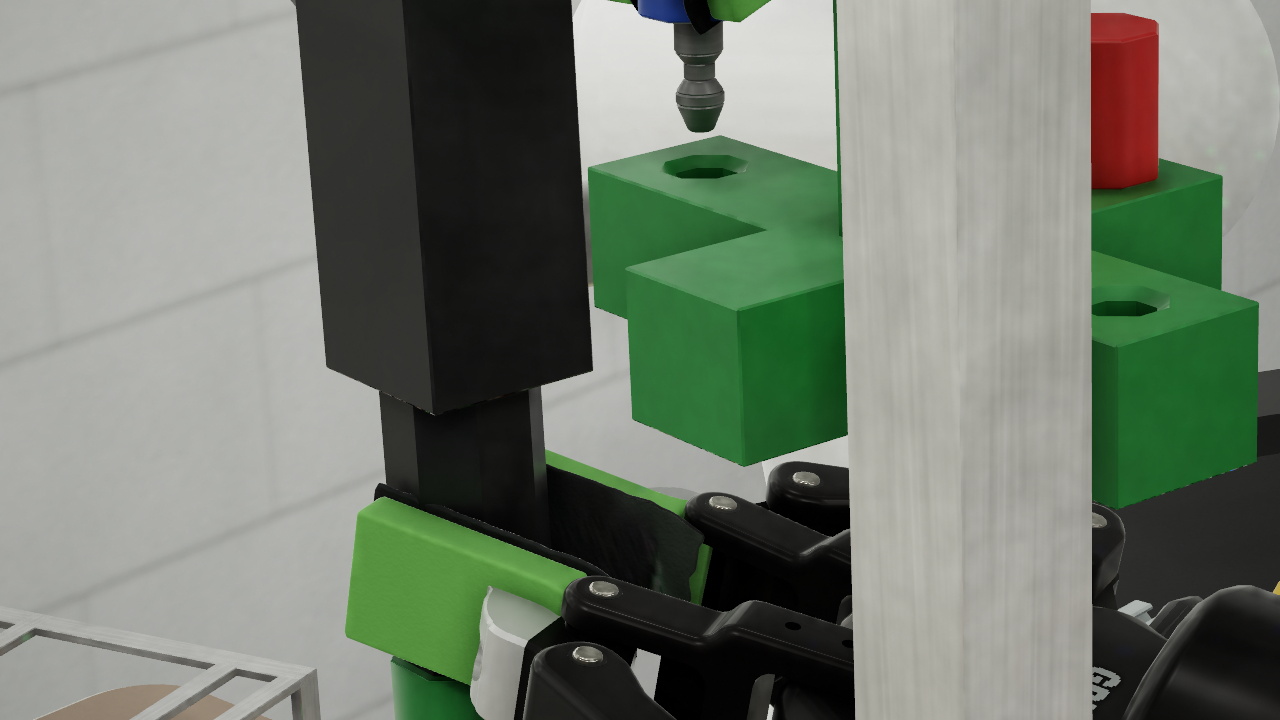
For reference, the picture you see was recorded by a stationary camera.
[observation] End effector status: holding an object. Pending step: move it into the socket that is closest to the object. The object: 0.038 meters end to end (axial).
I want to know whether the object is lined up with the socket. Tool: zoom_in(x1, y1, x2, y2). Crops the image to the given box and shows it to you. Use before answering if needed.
zoom_in(590, 30, 830, 270)
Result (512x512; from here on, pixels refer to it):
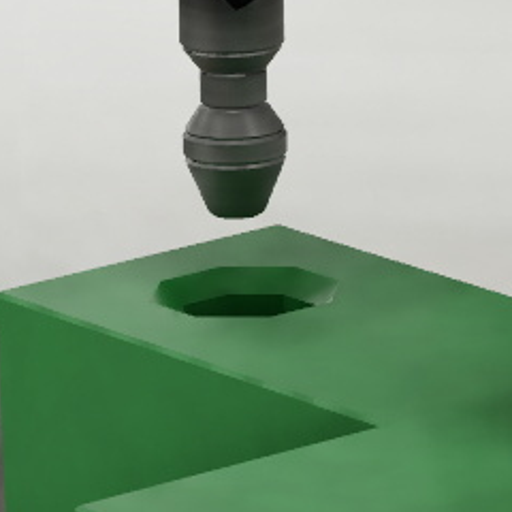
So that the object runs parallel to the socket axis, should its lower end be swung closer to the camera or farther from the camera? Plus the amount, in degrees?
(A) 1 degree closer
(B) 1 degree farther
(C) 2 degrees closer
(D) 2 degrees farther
D
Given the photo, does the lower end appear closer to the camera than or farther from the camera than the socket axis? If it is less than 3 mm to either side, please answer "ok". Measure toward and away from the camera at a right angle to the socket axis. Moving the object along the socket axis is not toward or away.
Farther
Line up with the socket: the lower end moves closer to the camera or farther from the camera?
Closer
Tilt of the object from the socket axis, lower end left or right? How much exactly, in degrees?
Left, 1 degree
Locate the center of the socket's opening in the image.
(244, 291)
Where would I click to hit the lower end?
(237, 214)
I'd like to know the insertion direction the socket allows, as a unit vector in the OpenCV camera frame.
[0.04, 0.94, 0.33]
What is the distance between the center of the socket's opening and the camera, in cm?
50.0 cm
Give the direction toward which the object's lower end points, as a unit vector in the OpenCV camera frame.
[0.03, 0.96, 0.29]
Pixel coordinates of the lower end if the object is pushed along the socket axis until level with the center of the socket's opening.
(238, 262)
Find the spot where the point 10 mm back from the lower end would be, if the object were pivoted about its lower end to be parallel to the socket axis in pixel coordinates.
(231, 68)
